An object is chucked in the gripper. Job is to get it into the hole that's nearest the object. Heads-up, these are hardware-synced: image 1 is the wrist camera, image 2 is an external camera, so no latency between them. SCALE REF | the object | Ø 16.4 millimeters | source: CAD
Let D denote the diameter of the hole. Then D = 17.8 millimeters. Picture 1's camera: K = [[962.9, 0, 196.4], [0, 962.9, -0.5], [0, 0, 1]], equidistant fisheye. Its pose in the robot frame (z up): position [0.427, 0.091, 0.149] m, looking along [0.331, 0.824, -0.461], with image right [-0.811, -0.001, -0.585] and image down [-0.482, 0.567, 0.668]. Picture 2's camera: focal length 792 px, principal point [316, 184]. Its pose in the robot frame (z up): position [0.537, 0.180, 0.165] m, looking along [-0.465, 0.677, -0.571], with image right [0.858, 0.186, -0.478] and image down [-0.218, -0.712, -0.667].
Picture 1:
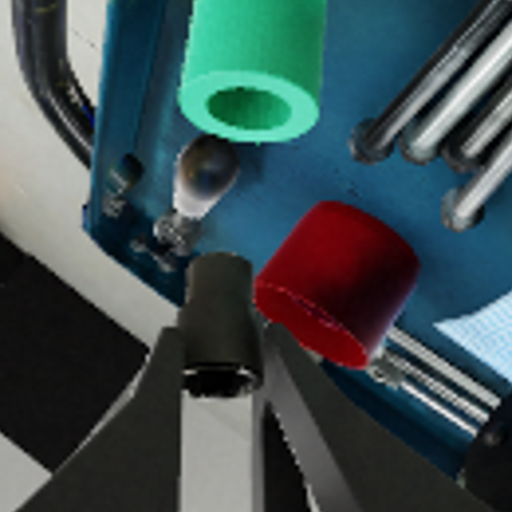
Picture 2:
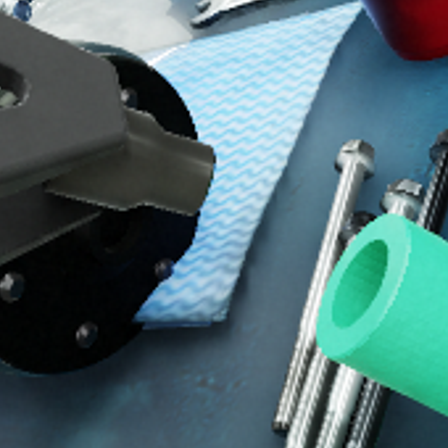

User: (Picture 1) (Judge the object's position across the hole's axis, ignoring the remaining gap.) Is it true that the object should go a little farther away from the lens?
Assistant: No
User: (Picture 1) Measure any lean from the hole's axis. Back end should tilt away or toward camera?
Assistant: away
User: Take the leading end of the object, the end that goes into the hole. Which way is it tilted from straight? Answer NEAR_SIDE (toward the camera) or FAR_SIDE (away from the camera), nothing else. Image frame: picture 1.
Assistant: FAR_SIDE
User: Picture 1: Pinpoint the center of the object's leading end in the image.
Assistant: [221, 267]
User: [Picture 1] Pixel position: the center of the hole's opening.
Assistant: [248, 109]
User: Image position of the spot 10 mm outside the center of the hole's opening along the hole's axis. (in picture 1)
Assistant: [243, 152]
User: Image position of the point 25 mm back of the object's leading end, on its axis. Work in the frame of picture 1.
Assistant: [217, 384]
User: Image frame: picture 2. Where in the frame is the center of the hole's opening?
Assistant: [359, 283]
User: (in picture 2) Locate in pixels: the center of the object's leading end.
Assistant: [203, 181]
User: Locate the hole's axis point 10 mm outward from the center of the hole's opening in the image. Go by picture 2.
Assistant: [313, 259]
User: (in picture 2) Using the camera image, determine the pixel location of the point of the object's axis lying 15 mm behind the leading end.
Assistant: [117, 157]
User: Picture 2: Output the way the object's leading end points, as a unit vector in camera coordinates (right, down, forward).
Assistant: [0.89, 0.26, 0.37]
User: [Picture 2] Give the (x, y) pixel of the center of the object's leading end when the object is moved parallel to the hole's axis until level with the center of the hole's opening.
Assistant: [365, 268]
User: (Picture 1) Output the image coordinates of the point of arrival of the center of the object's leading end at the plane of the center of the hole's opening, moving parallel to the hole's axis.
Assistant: [240, 114]
